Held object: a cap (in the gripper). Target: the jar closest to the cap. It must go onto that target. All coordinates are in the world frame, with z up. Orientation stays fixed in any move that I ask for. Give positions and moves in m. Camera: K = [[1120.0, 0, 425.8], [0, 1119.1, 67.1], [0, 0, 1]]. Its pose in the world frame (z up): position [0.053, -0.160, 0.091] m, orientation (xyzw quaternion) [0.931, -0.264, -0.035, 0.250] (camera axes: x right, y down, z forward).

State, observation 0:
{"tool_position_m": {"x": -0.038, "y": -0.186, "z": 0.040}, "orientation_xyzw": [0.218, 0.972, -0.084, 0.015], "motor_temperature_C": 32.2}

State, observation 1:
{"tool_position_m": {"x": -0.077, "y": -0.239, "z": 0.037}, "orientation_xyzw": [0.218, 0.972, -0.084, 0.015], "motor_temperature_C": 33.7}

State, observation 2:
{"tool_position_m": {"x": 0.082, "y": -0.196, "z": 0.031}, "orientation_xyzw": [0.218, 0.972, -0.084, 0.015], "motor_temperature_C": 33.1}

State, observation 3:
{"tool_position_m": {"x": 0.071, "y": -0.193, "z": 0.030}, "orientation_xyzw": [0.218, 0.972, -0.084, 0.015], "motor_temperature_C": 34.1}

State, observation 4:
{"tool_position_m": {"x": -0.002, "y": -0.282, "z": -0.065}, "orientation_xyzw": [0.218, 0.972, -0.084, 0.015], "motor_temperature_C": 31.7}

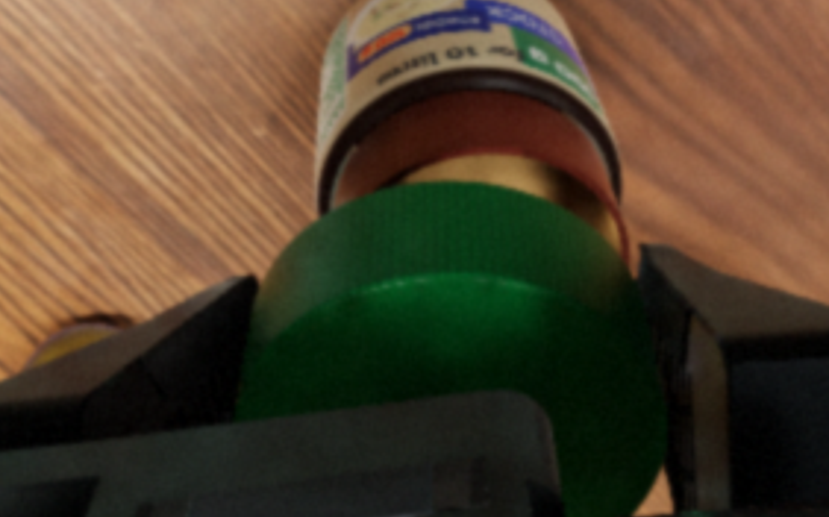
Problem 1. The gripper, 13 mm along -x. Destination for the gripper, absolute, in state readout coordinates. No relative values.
{"x": -0.015, "y": -0.282, "z": -0.065}
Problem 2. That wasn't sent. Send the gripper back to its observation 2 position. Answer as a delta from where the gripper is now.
{"x": 0.084, "y": 0.086, "z": 0.096}
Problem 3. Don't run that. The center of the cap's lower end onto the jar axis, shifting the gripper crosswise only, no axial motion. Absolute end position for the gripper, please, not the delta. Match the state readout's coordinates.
{"x": 0.002, "y": -0.294, "z": -0.065}
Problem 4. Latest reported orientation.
[0.218, 0.972, -0.084, 0.015]
